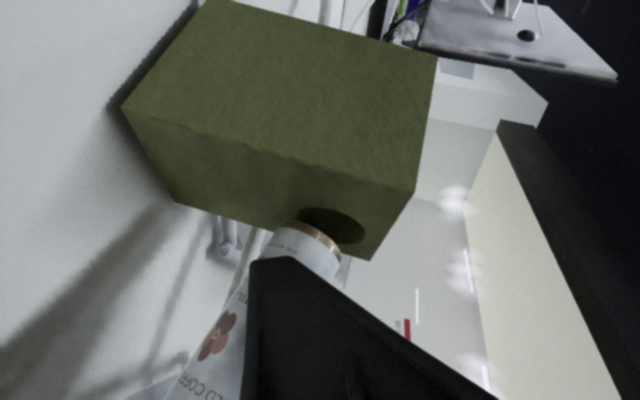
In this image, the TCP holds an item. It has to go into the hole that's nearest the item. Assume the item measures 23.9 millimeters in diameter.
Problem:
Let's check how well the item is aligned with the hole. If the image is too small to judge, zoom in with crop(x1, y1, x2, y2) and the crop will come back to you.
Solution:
crop(160, 110, 450, 400)
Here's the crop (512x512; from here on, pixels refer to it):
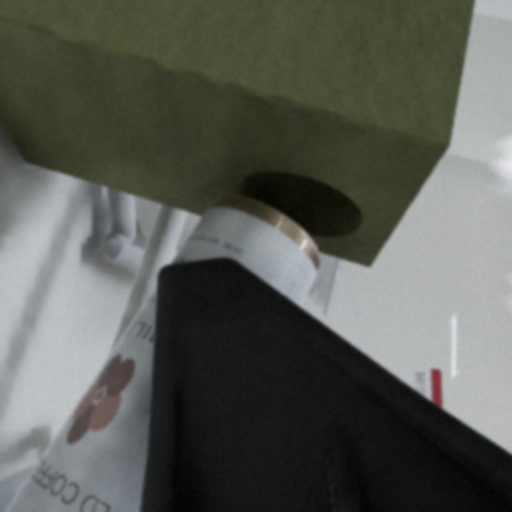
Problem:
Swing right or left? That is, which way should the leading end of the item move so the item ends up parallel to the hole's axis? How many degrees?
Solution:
12° left
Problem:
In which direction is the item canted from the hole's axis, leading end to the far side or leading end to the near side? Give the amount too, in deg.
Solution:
1° to the far side
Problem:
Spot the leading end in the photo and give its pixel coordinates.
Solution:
(268, 231)
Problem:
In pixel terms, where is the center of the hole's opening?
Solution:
(300, 206)
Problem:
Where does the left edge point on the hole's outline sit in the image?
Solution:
(239, 187)
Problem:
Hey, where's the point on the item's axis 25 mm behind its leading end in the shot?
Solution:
(198, 348)
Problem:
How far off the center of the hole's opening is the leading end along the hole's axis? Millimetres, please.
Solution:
6.2 mm
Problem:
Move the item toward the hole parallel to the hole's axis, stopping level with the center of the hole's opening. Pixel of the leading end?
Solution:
(277, 202)
